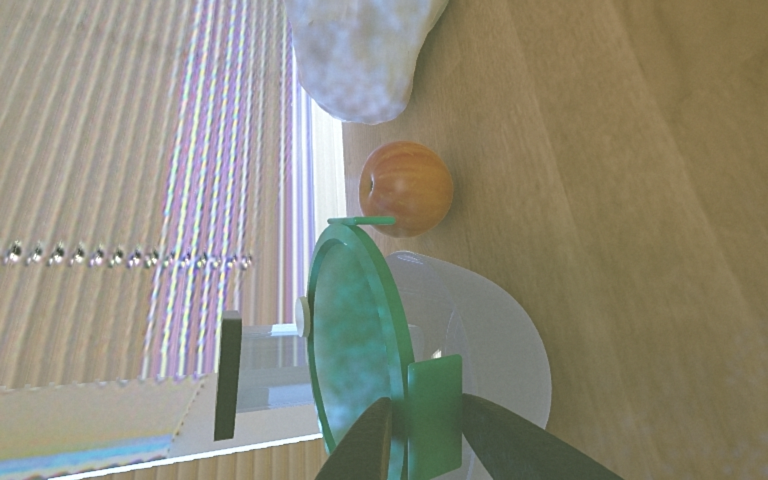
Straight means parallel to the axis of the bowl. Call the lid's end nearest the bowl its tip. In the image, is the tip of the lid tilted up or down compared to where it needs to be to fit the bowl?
up
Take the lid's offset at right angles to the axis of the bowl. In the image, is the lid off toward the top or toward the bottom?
Top
